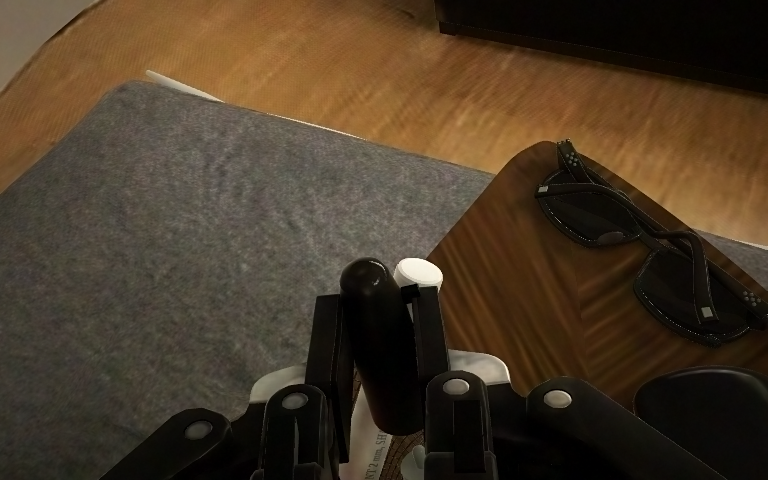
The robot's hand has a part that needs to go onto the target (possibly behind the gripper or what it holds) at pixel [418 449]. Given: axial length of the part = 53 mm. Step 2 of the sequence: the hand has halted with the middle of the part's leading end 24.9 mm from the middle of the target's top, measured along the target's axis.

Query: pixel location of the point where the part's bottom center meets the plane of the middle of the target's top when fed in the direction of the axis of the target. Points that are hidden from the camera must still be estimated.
(418, 448)

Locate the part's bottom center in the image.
(404, 408)

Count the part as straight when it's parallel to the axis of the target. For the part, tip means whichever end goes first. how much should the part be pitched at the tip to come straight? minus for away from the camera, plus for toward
-9°

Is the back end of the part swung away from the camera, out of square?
Yes

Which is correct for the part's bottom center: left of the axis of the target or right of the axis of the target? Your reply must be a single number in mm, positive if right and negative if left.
0.2

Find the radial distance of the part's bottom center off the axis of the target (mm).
0.2 mm
